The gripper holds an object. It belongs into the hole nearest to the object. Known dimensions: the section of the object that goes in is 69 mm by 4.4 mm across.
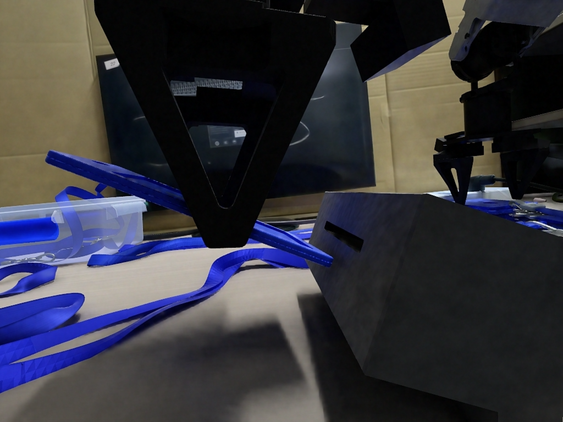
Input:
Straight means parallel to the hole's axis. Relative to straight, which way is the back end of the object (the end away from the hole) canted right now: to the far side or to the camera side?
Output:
Camera side

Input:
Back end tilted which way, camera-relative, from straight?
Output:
Toward the camera.

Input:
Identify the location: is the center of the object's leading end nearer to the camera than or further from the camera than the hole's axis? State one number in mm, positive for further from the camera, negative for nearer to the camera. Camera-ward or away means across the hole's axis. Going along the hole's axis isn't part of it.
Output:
9.2

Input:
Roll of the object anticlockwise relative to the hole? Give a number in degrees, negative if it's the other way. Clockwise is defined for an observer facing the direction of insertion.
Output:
3

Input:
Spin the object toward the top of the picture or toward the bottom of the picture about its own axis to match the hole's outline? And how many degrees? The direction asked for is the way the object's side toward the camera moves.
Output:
3 deg down

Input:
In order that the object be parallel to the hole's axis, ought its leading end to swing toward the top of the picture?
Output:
yes

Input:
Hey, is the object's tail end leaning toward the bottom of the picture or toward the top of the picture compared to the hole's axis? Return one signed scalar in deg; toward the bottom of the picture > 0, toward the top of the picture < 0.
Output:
-4

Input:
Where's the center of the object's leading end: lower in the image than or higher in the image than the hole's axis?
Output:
lower

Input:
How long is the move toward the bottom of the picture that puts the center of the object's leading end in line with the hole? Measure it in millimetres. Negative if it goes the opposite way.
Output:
-11.8
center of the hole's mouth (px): [339, 233]
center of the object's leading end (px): [308, 248]
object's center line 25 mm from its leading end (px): [265, 231]
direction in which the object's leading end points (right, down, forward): [0.90, 0.37, 0.23]
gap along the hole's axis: 10.6 mm
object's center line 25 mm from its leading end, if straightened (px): [263, 234]
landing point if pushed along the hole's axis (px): [327, 253]
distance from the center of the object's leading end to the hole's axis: 15.0 mm
